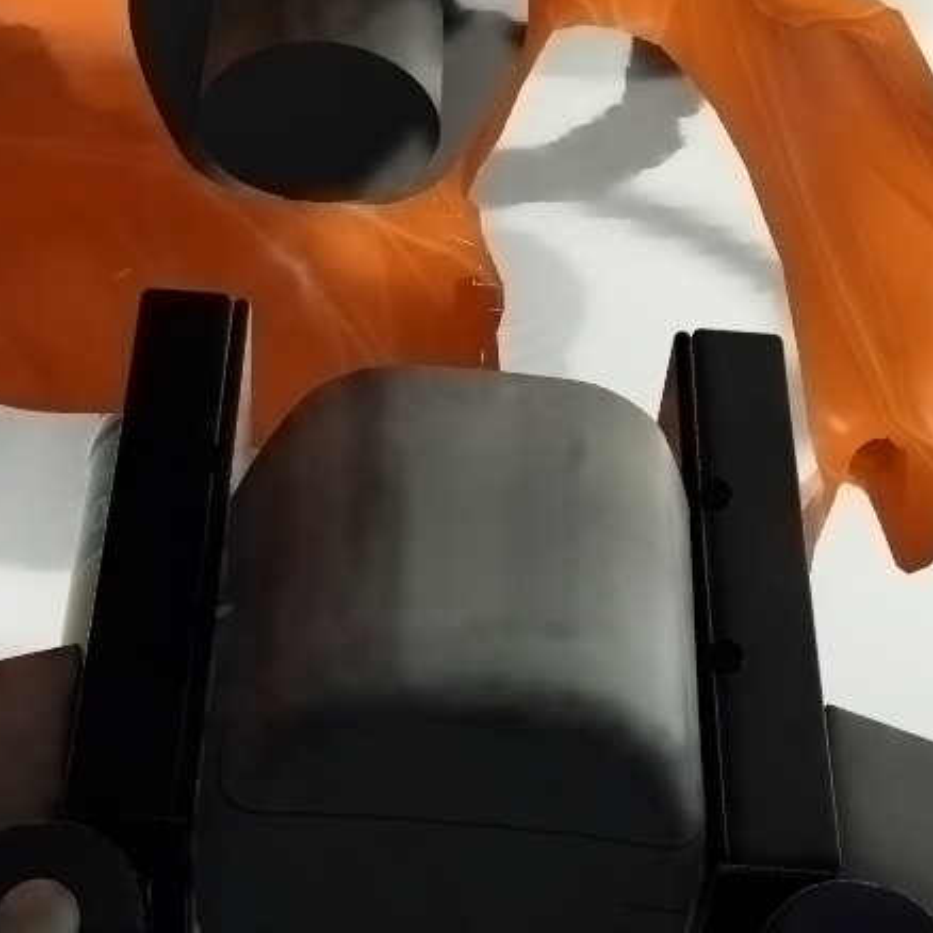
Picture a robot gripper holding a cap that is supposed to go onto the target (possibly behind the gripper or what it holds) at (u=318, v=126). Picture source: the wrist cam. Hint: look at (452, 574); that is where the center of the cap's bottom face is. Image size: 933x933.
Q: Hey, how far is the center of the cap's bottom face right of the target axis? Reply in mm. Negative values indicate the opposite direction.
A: 10.8
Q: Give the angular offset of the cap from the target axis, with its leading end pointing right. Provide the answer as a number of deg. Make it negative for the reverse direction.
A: 1
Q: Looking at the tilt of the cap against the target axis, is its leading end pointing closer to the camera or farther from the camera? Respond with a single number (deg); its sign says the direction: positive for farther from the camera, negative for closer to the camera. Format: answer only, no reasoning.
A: 0
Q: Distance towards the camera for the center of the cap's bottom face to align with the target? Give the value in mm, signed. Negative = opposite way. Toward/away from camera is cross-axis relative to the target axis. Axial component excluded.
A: 6.7
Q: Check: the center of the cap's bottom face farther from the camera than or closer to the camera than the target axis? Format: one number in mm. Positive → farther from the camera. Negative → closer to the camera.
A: 6.7
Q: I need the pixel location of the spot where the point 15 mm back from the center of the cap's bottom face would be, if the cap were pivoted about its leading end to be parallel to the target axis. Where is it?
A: (448, 799)
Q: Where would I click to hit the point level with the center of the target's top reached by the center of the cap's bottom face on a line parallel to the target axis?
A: (458, 193)
